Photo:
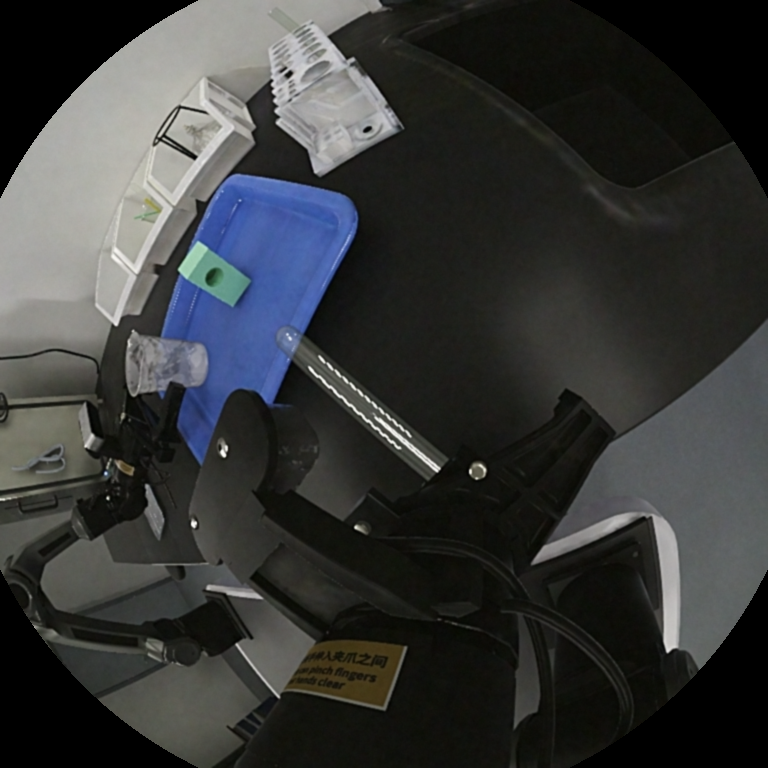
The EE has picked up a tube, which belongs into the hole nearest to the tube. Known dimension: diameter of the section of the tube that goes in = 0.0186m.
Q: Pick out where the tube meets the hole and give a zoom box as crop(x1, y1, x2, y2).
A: crop(150, 180, 350, 380)
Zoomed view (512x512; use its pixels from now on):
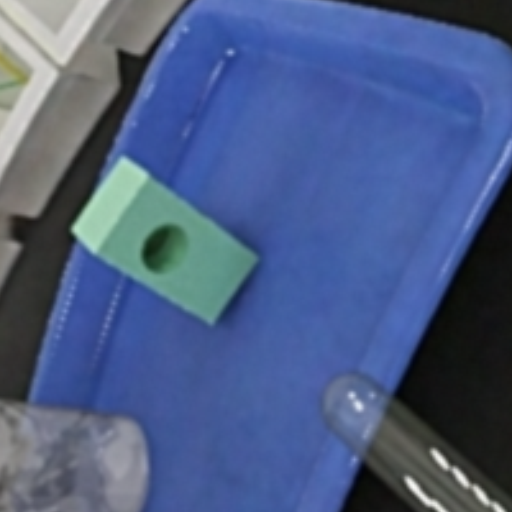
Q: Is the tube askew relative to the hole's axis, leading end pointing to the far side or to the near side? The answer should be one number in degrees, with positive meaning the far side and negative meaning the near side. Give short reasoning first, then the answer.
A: Leading end at (332, 386)
50 mm back along its center line: (455, 497)
If it were straight, that would be at (449, 480)
The difference has a component of 17.7 px to the far side
At about 2.01 px/mm, that's 17.7 / 2.01 = 8.8 mm
Its rear end leans asin(8.8 / 50) = 10° that way, so its leading end points to the near side
So: -10
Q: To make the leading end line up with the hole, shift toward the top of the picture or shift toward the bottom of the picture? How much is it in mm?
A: 0.4 mm down
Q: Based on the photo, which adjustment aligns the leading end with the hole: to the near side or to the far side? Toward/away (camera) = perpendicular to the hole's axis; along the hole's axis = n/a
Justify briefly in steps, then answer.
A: Leading end at (332, 386), hole at (165, 249)
Gap along the axis ≈ 139.4 mm
Pushed straight in, it lands at (147, 232)
Its miss has a component of 24.5 px to the near side
Scale that way ≈ 1.97 px/mm
Offset = 24.5 / 1.97 = 12.4 mm
So: far side
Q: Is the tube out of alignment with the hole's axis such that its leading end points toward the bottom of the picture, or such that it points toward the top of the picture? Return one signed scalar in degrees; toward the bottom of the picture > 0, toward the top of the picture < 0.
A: -3
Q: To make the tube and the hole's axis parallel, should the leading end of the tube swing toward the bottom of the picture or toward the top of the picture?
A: down
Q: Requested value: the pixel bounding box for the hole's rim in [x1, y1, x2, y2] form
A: [141, 223, 188, 273]
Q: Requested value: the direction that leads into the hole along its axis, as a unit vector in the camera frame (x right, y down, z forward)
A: [-0.76, -0.56, 0.34]
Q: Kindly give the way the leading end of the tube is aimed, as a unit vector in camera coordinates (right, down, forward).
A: [-0.75, -0.63, 0.18]
